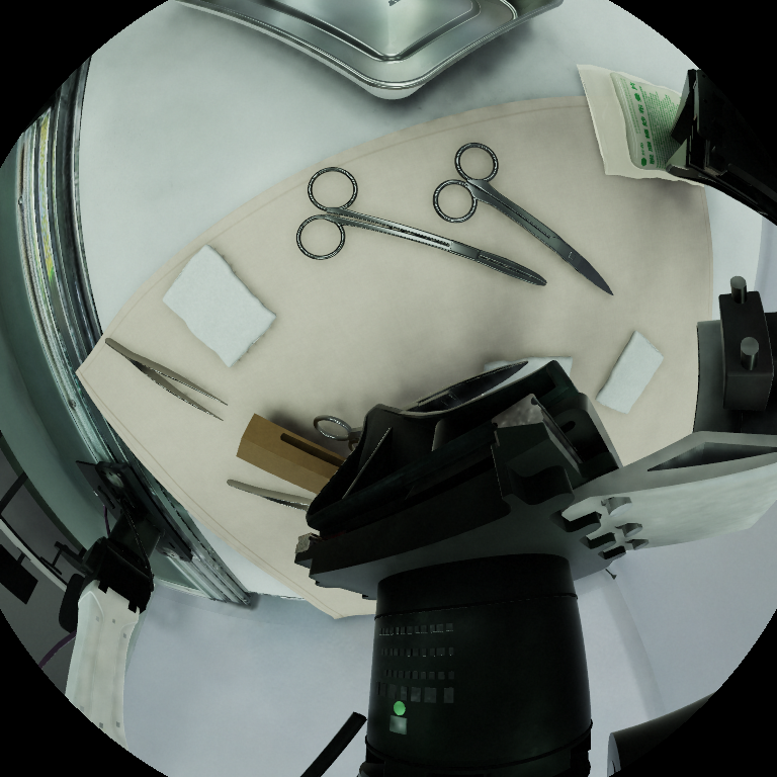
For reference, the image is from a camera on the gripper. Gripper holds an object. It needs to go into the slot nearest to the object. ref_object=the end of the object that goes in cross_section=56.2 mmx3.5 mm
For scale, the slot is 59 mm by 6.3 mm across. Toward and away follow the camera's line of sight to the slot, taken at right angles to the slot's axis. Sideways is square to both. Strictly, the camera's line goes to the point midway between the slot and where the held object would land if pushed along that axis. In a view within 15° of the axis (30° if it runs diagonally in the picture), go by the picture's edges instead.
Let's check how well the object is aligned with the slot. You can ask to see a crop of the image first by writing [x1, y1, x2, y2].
[190, 140, 580, 530]
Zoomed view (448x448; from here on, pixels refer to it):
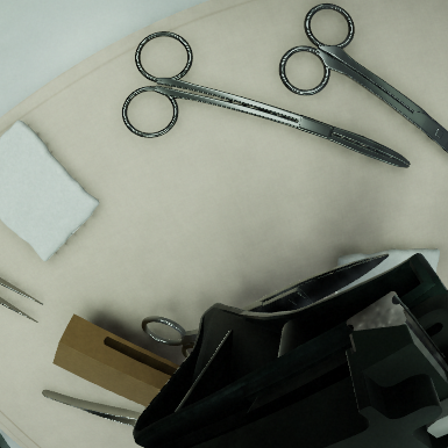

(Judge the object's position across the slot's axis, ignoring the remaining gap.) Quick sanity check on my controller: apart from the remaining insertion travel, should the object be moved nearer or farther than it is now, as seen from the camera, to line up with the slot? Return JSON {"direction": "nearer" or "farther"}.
{"direction": "nearer"}

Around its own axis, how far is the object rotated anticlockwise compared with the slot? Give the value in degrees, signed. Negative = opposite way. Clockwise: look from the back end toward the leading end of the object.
0

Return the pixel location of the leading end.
(172,348)

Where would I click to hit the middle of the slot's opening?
(149,361)

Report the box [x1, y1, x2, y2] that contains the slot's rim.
[104, 337, 192, 383]

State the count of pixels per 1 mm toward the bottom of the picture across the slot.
1.7

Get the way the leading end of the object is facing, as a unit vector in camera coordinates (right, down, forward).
[-0.64, 0.35, 0.68]

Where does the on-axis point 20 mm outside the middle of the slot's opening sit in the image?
(161,349)

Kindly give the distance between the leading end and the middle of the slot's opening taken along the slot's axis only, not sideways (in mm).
6 mm

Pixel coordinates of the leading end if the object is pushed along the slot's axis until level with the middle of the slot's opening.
(168,352)
